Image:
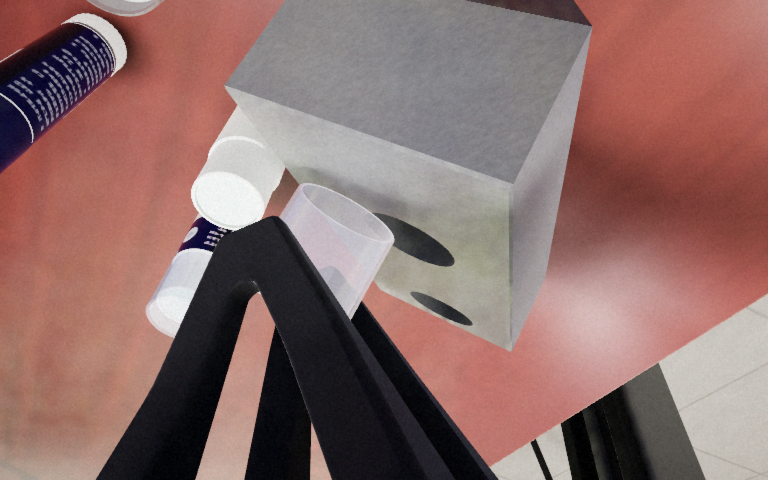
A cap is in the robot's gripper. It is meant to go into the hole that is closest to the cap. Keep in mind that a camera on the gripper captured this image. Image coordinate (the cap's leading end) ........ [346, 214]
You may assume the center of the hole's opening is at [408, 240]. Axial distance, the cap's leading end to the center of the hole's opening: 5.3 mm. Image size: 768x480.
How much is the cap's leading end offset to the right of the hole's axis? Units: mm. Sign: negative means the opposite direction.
-16.2
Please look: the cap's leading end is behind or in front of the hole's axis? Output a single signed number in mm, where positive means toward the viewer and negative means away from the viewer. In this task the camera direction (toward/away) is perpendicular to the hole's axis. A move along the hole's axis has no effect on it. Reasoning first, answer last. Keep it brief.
Leading end at [346, 214], hole at [408, 240]
Gap along the axis ≈ 5.3 mm
Pushed straight in, it lands at [357, 195]
Its miss has a component of 14.2 px toward the viewer
Scale that way ≈ 1.16 px/mm
Offset = 14.2 / 1.16 = 12.2 mm
Answer: 12.2
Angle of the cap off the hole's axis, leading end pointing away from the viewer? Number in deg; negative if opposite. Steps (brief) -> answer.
If it were straight, the cap would be seen about 75° from end-on
It's seen about 76° from end-on
Its tail end leans 76 - 75 = 1° away from the viewer, so its leading end points toward the viewer
Answer: -1
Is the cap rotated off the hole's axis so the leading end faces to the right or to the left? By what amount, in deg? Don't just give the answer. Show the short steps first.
Leading end at [346, 214]
10 mm back along its center line: [324, 251]
If it were straight, that would be at [324, 251]
The difference has a component of 0.0 px to the left
At about 4.46 px/mm, that's 0.0 / 4.46 = 0.0 mm
Its tail end leans asin(0.0 / 10) = 0° that way
Answer: 0 degrees
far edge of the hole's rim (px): [400, 250]
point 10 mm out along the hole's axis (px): [390, 274]
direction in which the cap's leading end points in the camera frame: [0.47, -0.85, 0.24]
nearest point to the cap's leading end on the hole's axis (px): [399, 258]
